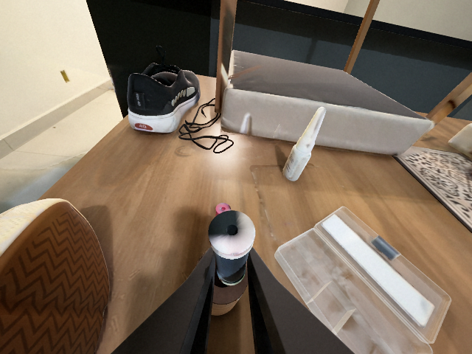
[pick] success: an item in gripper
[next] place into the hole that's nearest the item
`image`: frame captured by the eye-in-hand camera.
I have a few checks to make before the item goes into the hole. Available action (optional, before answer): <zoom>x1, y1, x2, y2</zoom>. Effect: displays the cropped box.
<zoom>160, 180, 300, 320</zoom>
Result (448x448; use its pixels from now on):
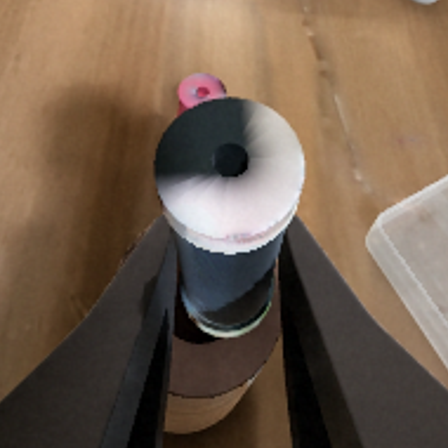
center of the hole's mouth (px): (200, 292)
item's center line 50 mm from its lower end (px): (228, 194)
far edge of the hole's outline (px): (215, 248)
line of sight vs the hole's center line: 17.8°
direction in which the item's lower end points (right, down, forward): [-0.03, 0.67, 0.74]
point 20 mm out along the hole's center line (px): (209, 261)
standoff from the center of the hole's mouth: 16 mm
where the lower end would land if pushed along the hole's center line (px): (218, 307)
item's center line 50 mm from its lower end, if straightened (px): (268, 175)
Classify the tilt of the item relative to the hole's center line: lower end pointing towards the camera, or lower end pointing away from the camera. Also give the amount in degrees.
away, 5.8°
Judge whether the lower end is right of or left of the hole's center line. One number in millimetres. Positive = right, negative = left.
+5
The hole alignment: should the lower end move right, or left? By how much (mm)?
left, 5 mm
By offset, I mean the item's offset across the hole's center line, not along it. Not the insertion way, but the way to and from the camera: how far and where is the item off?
2 mm too close to the camera
